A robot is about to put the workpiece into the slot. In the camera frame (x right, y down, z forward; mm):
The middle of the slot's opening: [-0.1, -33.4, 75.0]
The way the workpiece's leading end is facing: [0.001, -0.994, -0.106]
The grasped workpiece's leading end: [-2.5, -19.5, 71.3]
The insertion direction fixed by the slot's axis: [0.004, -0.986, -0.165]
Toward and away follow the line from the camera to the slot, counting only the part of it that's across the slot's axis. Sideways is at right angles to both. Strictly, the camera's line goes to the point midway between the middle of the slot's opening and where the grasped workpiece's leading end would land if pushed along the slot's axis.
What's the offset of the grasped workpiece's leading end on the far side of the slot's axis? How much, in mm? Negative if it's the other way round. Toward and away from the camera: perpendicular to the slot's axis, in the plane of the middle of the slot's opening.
-5.9
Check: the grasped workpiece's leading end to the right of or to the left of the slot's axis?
Left
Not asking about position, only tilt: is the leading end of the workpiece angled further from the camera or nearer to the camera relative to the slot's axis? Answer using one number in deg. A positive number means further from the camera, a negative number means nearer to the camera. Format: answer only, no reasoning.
3
